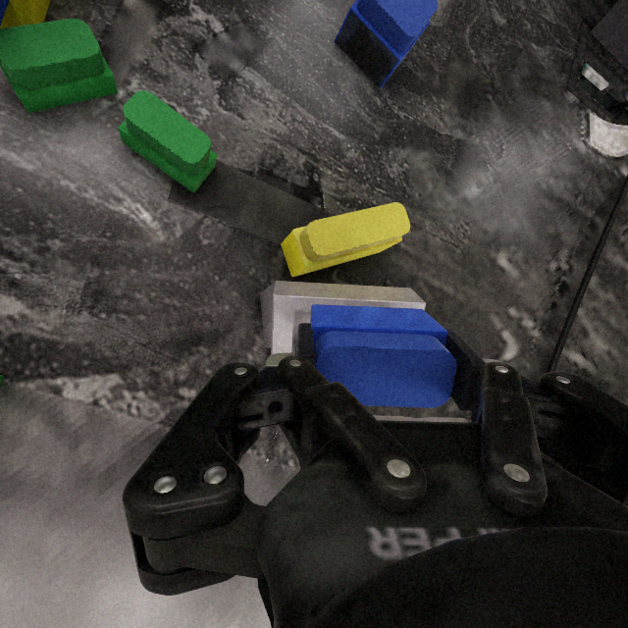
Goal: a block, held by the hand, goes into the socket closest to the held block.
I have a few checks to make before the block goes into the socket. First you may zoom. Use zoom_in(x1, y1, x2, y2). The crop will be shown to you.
zoom_in(210, 190, 450, 430)
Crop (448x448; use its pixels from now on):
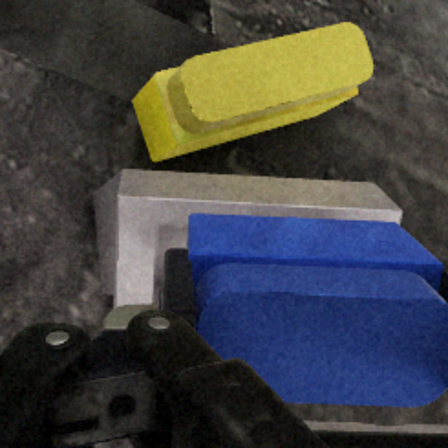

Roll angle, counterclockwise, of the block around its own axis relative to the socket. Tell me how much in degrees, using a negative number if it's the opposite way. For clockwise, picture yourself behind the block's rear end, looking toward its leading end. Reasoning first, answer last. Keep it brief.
Across its leading end, its midline runs from (186, 262) to (391, 270)
Matched to the socket, that would run from (186, 260) to (390, 272)
So it's rolled about 1° counterclockwise
Final answer: +1

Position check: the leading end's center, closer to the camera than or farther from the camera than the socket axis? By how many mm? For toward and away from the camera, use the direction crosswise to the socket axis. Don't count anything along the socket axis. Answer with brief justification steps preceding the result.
Leading end at (289, 266), socket at (249, 273)
Gap along the axis ≈ 20.1 mm
Pushed straight in, it lands at (278, 242)
Its miss has a component of 20.0 px closer to the camera
Scale that way ≈ 2.72 px/mm
Offset = 20.0 / 2.72 = 7.4 mm
Final answer: Closer, 7.4 mm

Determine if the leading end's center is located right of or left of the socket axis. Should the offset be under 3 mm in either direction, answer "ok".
Right

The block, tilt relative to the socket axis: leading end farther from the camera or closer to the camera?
Farther

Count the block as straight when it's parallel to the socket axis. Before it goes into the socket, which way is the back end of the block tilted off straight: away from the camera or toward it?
The back end is tilted 5° toward the camera.

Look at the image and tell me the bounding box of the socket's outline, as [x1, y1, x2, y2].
[151, 221, 351, 321]

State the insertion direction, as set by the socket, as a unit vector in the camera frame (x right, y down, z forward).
[-0.04, -0.35, 0.93]

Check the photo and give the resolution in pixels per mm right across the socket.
2.9

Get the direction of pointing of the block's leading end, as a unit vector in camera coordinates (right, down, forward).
[-0.01, -0.28, 0.96]

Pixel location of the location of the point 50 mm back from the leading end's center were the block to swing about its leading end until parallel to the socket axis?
(326, 354)
